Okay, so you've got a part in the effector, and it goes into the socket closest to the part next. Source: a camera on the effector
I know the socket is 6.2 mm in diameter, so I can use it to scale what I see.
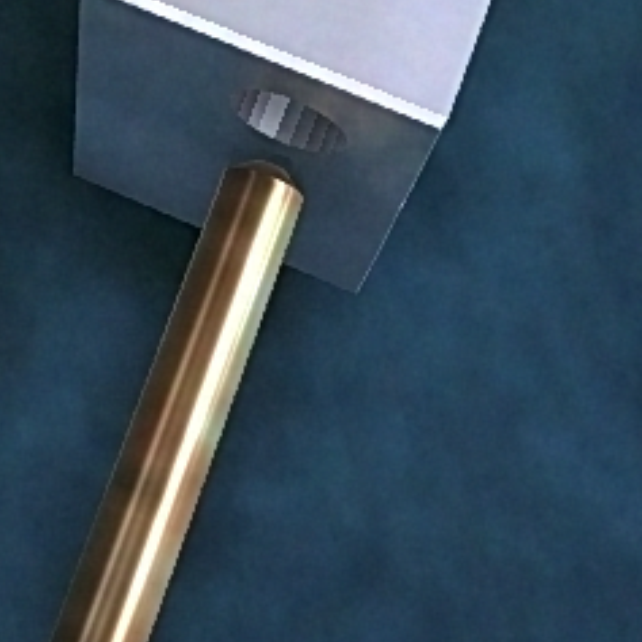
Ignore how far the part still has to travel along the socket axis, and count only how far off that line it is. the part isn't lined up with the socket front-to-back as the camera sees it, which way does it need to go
forward, toward the camera
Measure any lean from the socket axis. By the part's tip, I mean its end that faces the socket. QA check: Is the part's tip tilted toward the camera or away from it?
The tip is tilted 4° toward the camera.
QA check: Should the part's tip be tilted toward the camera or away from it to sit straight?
The tip should be tilted 4° away from the camera.
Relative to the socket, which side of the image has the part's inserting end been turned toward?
Left
